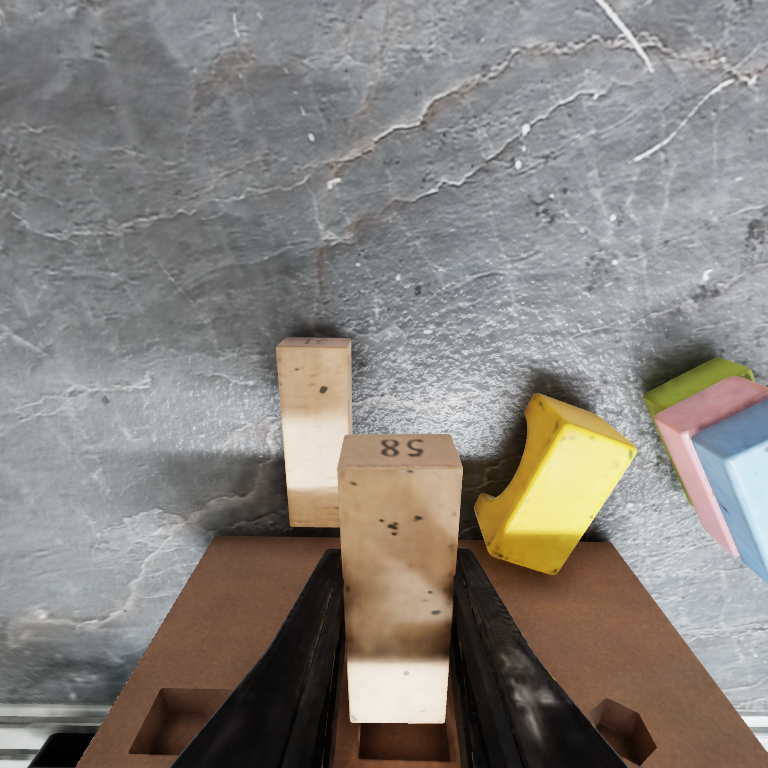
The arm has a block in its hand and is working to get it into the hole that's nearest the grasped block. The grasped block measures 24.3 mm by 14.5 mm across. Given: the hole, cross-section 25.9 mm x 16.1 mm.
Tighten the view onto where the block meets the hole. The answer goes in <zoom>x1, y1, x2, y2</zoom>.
<zoom>200, 358, 610, 768</zoom>
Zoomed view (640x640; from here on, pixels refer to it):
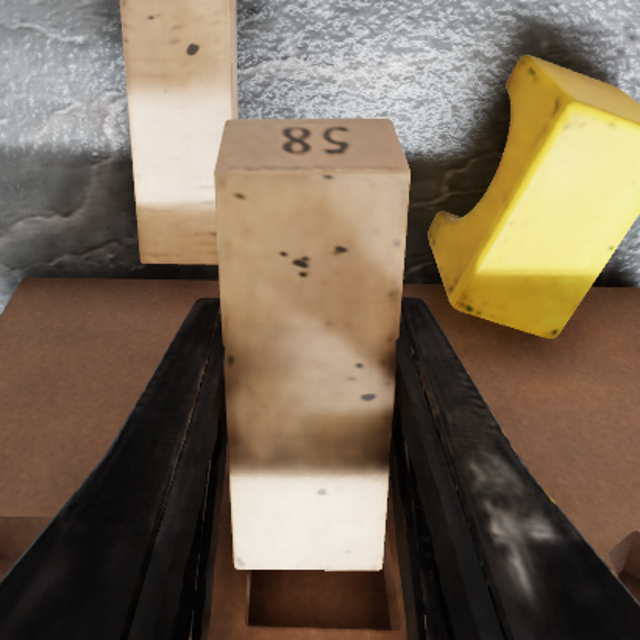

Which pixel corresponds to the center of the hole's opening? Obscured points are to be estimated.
[320, 572]

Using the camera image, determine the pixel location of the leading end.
[306, 524]

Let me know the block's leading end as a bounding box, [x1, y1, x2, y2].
[233, 481, 382, 572]

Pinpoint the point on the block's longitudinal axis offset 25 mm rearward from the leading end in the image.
[307, 418]

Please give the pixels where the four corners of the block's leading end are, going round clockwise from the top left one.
[240, 481], [371, 481], [382, 572], [233, 572]

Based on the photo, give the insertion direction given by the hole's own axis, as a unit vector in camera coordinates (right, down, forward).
[-0.01, 0.94, 0.34]

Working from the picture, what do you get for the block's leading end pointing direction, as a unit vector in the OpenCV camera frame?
[0.00, 0.94, 0.33]

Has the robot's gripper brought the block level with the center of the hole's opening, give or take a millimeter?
No

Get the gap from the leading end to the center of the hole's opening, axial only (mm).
10

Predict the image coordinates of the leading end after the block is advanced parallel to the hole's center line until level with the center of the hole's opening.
[305, 561]

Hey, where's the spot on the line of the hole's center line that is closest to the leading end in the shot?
[322, 534]

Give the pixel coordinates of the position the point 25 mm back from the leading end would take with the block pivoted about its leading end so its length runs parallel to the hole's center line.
[309, 419]

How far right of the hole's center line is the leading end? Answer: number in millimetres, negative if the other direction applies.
-3

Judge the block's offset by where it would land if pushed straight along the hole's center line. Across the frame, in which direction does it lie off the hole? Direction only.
left

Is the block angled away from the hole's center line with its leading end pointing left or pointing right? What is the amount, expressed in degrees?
0.7° right

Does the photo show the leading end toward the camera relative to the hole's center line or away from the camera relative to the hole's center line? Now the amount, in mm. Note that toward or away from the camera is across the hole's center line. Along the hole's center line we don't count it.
1 mm away

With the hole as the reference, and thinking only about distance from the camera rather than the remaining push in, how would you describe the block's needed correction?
Closer to the camera

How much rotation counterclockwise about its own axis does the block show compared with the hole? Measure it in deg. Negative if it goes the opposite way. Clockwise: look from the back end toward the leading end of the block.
0.7
